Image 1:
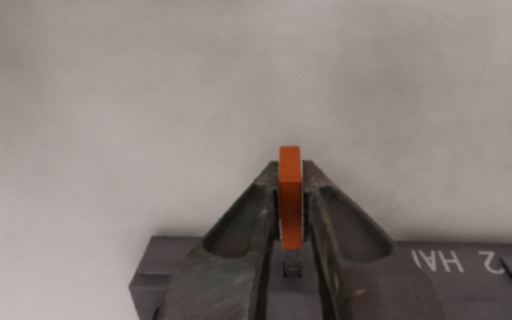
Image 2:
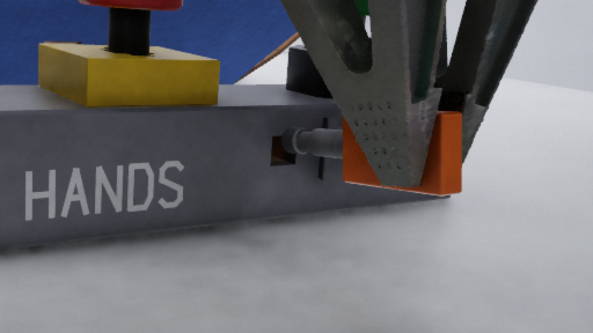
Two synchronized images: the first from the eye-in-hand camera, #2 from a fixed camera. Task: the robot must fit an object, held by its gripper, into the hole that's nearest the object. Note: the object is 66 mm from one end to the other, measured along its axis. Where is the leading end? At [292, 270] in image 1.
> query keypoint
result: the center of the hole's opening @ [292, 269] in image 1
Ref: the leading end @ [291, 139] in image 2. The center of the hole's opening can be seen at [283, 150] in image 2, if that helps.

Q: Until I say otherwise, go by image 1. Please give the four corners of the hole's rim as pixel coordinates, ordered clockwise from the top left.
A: [282, 261], [301, 262], [302, 277], [282, 276]
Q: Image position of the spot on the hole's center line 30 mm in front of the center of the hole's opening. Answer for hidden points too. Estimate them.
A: [292, 221]
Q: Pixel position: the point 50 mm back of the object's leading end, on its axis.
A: [290, 193]
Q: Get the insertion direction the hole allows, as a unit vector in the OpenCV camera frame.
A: [0.05, 0.86, 0.51]
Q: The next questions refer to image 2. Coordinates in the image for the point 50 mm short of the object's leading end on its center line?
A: [406, 149]
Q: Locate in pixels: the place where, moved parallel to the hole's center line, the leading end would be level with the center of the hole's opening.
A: [284, 137]
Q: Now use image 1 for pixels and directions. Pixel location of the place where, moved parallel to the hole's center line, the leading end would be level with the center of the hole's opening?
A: [292, 276]
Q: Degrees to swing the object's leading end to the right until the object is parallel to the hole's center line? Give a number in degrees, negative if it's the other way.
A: -1
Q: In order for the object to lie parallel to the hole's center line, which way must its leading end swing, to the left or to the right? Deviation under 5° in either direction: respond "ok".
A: ok
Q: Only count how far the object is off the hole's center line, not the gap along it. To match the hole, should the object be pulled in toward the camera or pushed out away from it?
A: Pushed out
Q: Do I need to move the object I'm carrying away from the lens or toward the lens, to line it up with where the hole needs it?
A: I need to move it away from the lens.
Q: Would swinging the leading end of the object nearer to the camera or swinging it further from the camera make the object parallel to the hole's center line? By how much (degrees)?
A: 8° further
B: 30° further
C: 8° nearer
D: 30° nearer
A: C
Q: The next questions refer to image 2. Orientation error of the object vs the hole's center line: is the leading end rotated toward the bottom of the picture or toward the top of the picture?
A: Down
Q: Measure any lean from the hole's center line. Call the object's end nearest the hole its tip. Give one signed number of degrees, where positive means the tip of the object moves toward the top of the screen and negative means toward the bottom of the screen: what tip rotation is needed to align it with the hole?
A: 8
